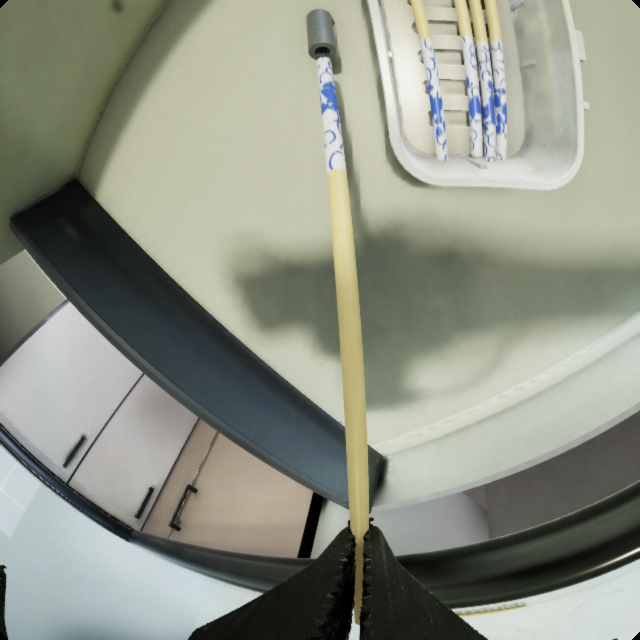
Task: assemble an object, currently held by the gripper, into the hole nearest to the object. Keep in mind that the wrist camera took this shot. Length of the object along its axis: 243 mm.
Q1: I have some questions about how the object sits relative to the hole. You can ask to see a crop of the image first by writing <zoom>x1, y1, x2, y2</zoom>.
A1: <zoom>260, 10, 360, 110</zoom>
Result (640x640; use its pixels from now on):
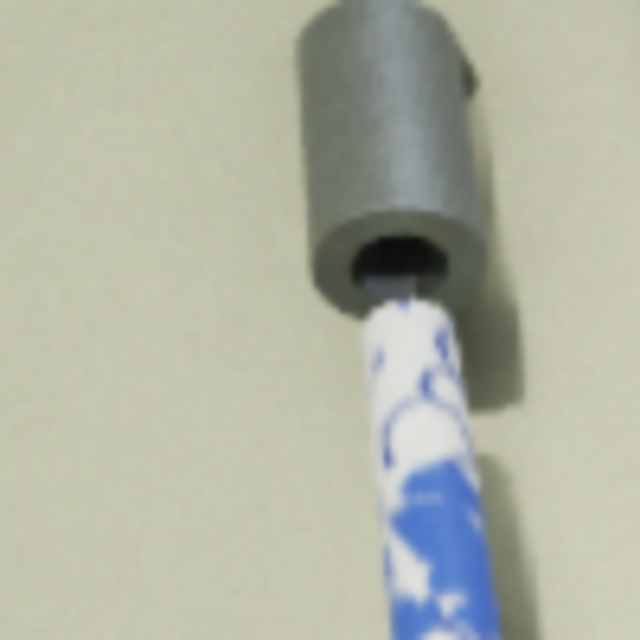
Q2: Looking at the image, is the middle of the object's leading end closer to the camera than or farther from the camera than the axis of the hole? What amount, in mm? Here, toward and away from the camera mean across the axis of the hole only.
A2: closer, 0.4 mm
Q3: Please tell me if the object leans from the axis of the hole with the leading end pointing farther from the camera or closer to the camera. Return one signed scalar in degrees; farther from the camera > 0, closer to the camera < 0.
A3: 9
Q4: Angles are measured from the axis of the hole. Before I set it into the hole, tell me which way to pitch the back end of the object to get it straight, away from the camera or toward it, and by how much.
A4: Away from the camera by 9°
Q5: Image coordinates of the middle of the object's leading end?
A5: (407, 329)
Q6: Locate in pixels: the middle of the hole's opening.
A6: (399, 268)
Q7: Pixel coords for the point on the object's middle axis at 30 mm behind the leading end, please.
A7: (435, 552)
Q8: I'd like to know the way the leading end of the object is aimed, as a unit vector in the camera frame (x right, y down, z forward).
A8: [-0.06, -0.99, 0.15]
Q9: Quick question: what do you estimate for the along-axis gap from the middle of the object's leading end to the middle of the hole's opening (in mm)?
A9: 8.6 mm
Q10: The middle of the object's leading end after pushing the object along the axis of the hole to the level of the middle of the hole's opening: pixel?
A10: (401, 264)
